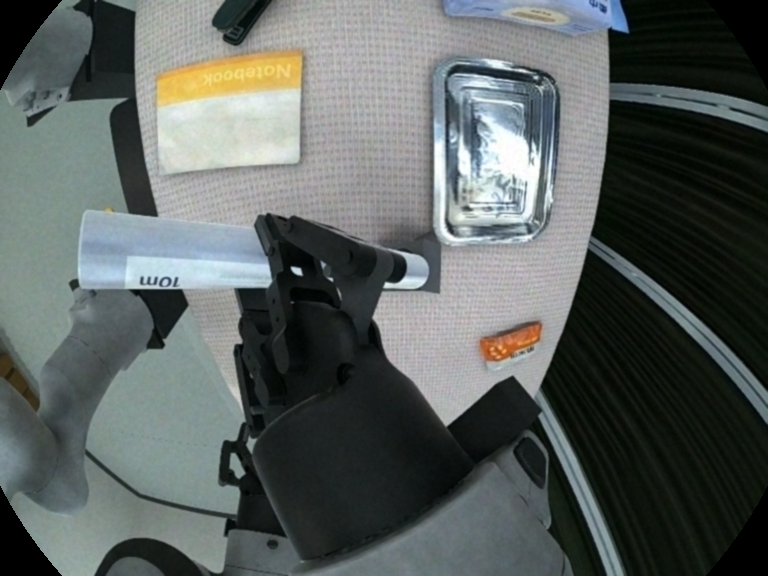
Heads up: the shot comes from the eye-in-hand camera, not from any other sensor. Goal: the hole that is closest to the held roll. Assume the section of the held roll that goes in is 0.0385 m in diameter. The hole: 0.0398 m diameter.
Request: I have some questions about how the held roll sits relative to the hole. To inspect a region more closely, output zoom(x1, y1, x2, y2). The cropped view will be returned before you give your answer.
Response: zoom(340, 230, 450, 340)
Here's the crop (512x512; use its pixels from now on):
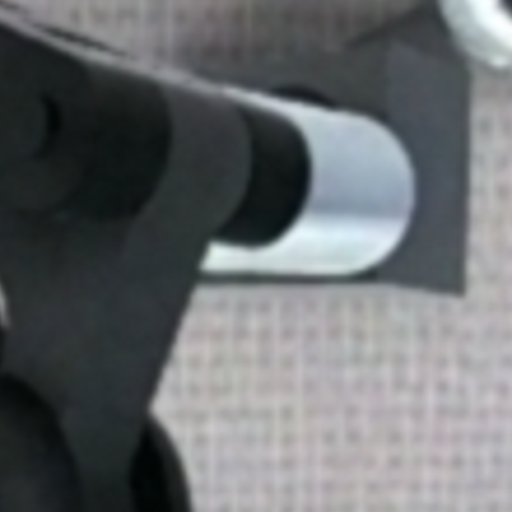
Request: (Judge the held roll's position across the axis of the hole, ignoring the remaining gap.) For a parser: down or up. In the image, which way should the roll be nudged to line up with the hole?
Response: up
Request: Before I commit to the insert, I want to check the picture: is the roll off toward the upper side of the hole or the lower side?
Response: It's off toward the lower side in the picture.
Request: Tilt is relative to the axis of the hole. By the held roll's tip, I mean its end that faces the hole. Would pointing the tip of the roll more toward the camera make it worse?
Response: No
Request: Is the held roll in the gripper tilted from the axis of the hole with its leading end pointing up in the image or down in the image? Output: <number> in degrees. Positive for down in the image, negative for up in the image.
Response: -4
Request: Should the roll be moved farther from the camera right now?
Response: Yes
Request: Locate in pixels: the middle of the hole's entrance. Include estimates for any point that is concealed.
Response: (284, 160)
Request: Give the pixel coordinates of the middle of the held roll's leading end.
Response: (346, 194)
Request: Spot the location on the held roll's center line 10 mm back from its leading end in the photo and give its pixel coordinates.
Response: (325, 192)
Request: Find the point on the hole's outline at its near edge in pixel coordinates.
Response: (343, 175)
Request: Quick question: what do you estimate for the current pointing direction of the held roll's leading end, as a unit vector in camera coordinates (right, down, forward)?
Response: [0.59, 0.00, 0.81]
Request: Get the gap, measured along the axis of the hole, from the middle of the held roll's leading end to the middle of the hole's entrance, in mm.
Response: 3.3 mm
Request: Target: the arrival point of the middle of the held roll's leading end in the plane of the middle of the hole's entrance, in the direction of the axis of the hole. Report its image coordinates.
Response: (354, 196)
